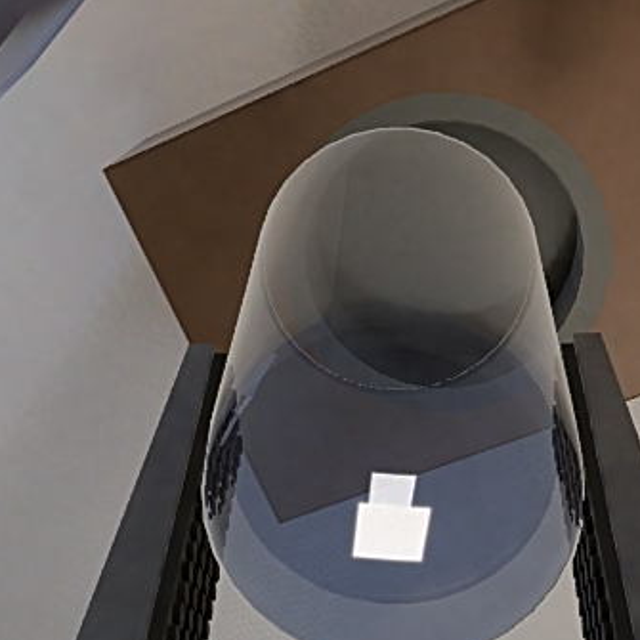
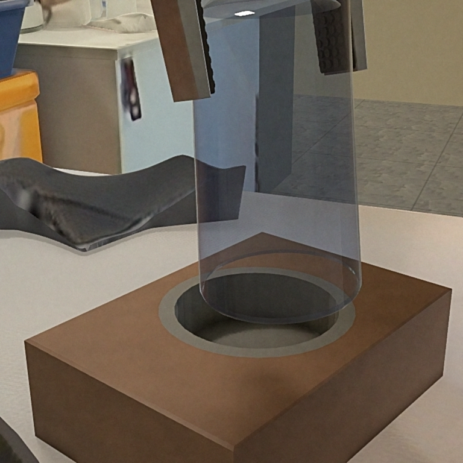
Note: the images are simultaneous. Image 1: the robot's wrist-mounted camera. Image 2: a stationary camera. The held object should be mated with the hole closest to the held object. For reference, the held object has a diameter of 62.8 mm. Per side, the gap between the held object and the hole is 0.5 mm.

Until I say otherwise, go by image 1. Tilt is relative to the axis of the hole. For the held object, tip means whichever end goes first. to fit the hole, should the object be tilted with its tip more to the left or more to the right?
right
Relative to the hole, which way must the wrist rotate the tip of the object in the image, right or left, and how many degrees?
Right, 3 degrees
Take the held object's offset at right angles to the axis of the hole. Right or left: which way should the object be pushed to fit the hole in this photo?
It should be pushed to the right.
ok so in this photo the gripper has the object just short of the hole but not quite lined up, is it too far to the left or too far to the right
too far to the left
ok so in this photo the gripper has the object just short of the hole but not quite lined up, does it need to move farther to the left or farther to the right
farther to the right
